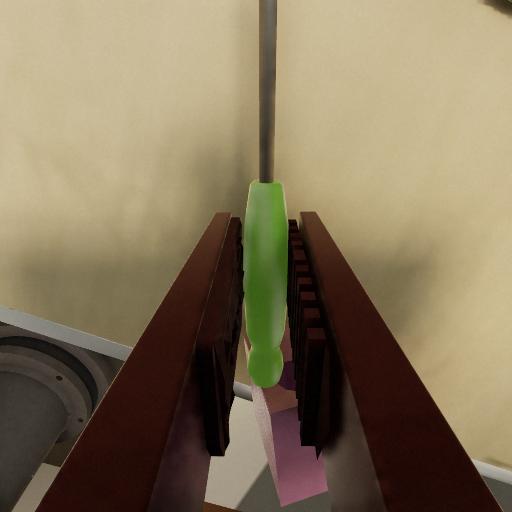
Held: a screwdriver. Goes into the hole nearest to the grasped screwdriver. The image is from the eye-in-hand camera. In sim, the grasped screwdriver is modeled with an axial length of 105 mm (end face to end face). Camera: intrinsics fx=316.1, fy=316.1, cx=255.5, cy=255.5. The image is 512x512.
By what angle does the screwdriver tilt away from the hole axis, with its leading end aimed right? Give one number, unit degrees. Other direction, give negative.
-5
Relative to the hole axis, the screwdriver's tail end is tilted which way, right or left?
right
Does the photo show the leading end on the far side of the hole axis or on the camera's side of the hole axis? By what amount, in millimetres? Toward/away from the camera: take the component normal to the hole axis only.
7.0 mm to the camera's side
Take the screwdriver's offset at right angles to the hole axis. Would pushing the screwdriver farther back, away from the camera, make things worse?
No
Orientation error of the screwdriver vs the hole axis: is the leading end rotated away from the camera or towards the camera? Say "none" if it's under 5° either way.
none
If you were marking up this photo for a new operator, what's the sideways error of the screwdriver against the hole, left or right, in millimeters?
Left, 9.0 mm
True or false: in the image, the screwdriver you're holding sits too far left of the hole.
True
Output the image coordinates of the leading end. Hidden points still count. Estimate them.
[265, 376]
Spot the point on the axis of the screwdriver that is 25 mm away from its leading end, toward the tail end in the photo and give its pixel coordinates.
[265, 304]
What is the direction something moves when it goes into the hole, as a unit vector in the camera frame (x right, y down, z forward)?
[0.10, 0.90, 0.42]
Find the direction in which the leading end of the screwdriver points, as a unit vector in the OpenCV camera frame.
[0.01, 0.90, 0.44]
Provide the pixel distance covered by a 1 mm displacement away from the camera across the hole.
2.4
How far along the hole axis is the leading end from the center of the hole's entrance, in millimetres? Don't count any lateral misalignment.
7.4 mm
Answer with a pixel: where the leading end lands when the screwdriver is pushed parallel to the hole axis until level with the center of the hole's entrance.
[267, 394]
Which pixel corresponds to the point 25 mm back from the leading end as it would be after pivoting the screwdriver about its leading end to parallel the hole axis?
[256, 303]
